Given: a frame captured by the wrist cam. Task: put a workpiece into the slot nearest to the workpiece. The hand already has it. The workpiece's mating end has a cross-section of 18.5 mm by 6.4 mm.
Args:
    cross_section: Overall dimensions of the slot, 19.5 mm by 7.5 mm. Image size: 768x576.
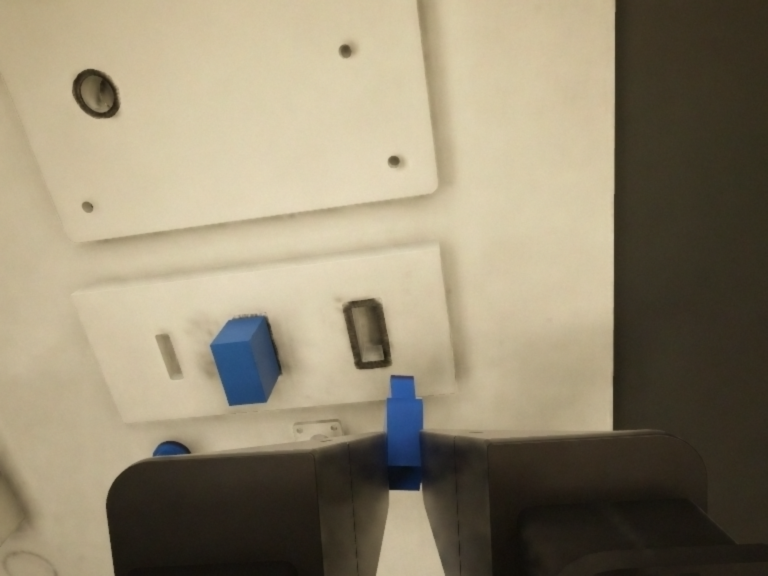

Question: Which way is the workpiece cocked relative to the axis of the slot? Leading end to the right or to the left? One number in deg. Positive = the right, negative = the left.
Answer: -7
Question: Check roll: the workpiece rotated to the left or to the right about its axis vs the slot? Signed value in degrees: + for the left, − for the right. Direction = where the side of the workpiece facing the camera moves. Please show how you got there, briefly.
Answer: Across its leading end, its midline runs from (387, 398) to (410, 399)
Matched to the slot, that would run from (388, 400) to (410, 397)
So it's rolled about 14° to the right
So: -14
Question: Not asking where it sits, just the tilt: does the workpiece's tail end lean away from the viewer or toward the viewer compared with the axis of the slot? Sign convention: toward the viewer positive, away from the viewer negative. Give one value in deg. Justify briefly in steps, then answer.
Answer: If it were straight, the workpiece would be seen about 35° from end-on
It's seen about 46° from end-on
Its tail end leans 46 - 35 = 11° away from the viewer, so its leading end points toward the viewer
So: -11
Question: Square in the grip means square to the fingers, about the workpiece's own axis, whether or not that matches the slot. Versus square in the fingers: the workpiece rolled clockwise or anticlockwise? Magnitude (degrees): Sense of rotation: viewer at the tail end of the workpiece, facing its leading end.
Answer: Clockwise, 8°
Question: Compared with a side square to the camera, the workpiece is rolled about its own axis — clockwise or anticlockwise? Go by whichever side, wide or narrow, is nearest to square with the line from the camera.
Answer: Clockwise
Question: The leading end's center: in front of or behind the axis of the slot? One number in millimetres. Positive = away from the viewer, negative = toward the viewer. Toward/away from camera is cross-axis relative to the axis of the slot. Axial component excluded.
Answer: 9.7
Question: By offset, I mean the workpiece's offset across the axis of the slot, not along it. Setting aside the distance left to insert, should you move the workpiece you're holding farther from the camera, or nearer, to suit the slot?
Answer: Nearer
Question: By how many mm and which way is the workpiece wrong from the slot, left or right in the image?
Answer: 11.8 mm right
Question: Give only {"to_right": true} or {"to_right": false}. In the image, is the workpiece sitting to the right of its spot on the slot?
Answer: {"to_right": true}
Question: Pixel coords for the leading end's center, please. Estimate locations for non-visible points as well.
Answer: (399, 398)
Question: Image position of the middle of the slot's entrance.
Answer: (368, 335)
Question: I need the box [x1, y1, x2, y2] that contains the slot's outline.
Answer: [350, 305, 384, 363]
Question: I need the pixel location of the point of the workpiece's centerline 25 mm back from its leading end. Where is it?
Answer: (403, 473)
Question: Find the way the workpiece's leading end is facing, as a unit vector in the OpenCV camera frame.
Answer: [-0.02, -0.57, 0.82]
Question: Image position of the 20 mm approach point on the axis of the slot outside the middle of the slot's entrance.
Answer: (360, 369)
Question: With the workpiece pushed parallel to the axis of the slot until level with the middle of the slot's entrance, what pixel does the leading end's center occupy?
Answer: (401, 367)
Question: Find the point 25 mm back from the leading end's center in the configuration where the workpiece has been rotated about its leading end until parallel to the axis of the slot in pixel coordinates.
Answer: (394, 458)
